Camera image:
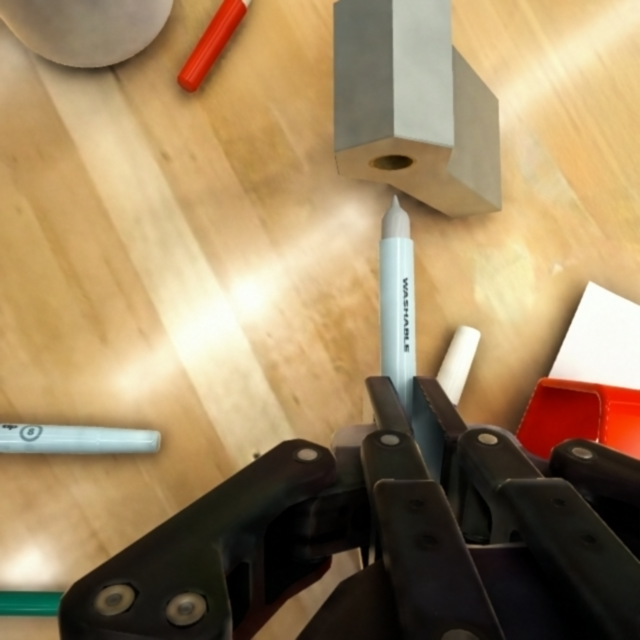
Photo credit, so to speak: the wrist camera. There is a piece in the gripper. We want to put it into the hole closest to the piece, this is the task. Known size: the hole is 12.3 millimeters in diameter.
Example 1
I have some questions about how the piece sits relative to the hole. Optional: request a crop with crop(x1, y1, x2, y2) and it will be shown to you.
crop(280, 70, 500, 290)
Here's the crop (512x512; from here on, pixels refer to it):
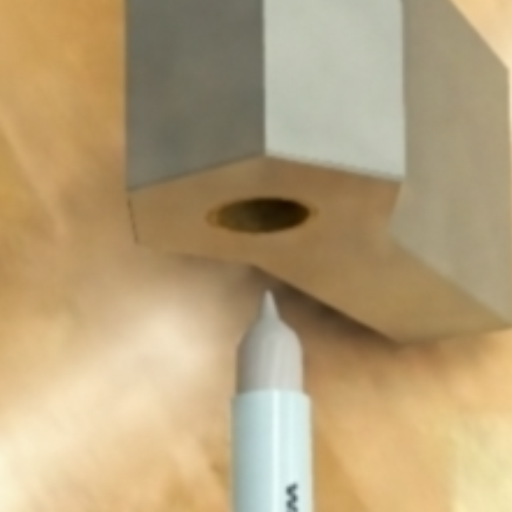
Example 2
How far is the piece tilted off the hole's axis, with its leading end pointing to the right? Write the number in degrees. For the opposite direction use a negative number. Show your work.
Leading end at (267, 291)
20 mm back along its center line: (269, 439)
If it were straight, that would be at (268, 441)
The difference has a component of 0.4 px to the right
At about 7.75 px/mm, that's 0.4 / 7.75 = 0.1 mm
Its rear end leans asin(0.1 / 20) = 0° that way
Answer: 0
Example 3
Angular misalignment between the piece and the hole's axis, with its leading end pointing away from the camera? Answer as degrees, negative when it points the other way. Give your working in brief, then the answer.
Leading end at (267, 291)
20 mm back along its center line: (269, 439)
If it were straight, that would be at (268, 441)
The difference has a component of 1.1 px nearer to the camera
At about 1.51 px/mm, that's 1.1 / 1.51 = 0.7 mm
Its rear end leans asin(0.7 / 20) = 2° that way, so its leading end points further from the camera
Answer: 2
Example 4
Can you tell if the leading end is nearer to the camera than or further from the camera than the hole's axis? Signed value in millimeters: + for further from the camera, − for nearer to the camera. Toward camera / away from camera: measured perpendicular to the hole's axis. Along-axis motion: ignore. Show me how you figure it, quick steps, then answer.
Leading end at (267, 291), hole at (261, 216)
Gap along the axis ≈ 8.8 mm
Pushed straight in, it lands at (266, 227)
Its miss has a component of 11.3 px further from the camera
Scale that way ≈ 2.75 px/mm
Offset = 11.3 / 2.75 = 4.1 mm
Answer: 4.1
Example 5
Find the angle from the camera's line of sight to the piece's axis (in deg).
70 deg
